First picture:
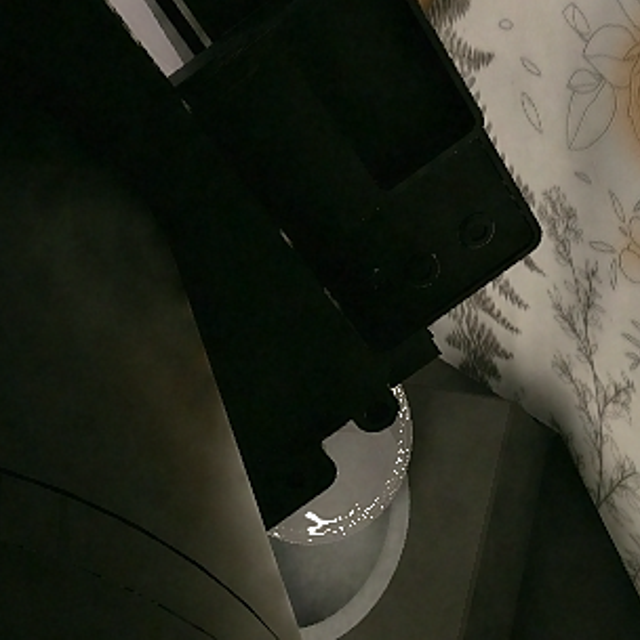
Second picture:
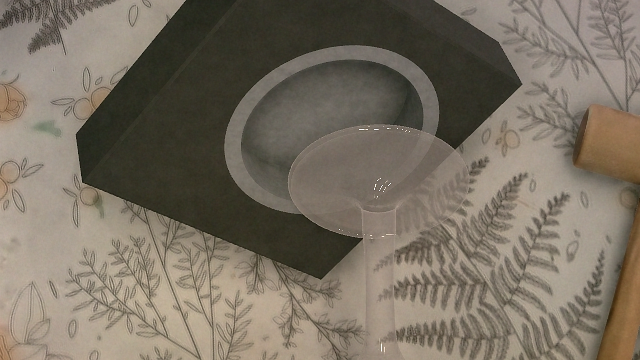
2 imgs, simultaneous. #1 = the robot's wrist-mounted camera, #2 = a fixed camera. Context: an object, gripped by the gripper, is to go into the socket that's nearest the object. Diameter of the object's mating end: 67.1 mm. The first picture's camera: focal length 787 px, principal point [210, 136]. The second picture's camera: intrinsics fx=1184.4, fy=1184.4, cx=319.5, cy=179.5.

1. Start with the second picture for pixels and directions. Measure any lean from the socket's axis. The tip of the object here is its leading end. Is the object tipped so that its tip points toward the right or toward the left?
Its tip points toward the right.

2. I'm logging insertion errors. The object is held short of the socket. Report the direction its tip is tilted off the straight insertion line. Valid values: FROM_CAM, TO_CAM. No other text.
TO_CAM

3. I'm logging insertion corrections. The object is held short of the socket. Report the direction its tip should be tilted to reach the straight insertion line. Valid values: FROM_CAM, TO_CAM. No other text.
FROM_CAM

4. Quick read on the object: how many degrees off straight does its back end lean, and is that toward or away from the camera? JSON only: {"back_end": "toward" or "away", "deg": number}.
{"back_end": "away", "deg": 4}

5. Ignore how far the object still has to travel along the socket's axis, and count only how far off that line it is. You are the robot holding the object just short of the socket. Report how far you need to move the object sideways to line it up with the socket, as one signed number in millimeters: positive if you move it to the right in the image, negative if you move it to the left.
-9 mm

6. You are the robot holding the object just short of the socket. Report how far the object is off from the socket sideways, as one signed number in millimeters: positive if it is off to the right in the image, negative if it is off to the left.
+9 mm

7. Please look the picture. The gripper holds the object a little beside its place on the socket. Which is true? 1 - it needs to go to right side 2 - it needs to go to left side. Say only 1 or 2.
2

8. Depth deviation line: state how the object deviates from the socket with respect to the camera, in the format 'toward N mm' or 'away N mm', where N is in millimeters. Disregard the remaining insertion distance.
away 21 mm

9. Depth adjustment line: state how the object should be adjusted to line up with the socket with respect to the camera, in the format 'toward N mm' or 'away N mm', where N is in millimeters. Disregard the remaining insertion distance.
toward 21 mm

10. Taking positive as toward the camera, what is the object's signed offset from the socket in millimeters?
-21 mm
